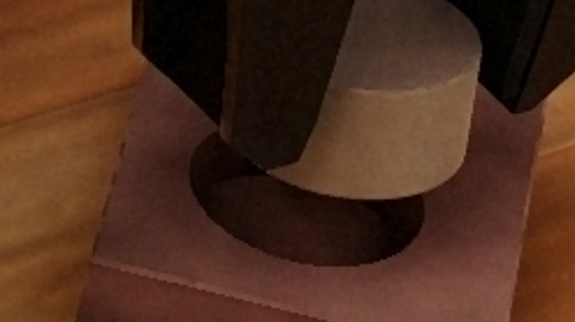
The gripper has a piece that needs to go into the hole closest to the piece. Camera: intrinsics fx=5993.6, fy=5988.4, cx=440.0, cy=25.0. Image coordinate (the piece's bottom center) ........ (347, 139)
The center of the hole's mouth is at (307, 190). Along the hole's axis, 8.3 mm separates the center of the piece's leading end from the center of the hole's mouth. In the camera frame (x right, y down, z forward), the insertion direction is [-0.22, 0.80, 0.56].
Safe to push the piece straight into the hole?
Not yet. Swing the piece's top 5.2 deg to the right and 4.8 deg nearer to the camera, pivoting on its bottom. Shift the piece 3.0 mm to the left. Then slide it straight in.
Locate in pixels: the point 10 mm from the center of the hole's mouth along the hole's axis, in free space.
(324, 121)
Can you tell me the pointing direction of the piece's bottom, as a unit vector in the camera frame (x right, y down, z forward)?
[-0.14, 0.86, 0.49]
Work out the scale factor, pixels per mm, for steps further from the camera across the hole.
5.1
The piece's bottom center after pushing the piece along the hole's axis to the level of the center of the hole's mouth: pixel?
(332, 196)
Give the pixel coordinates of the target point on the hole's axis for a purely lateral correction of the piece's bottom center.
(321, 133)
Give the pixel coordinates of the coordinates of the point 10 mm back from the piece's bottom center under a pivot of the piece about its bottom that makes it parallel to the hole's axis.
(365, 69)
